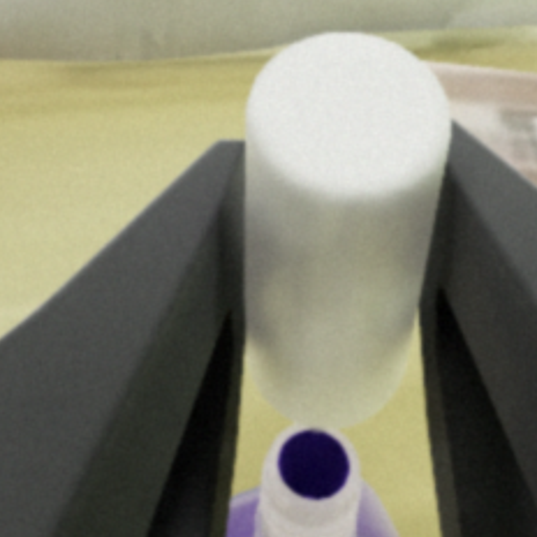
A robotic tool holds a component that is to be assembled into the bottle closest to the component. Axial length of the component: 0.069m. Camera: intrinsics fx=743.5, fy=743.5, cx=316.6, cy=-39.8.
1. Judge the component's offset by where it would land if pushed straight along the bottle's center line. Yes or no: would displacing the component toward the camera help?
Yes
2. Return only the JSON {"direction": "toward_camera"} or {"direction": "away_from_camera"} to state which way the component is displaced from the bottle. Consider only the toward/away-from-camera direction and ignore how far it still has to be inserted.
{"direction": "away_from_camera"}
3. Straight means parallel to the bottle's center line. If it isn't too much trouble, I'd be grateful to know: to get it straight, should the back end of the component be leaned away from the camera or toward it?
Away
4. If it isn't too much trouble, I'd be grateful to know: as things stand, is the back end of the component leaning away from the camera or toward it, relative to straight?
Toward
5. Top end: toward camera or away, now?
toward
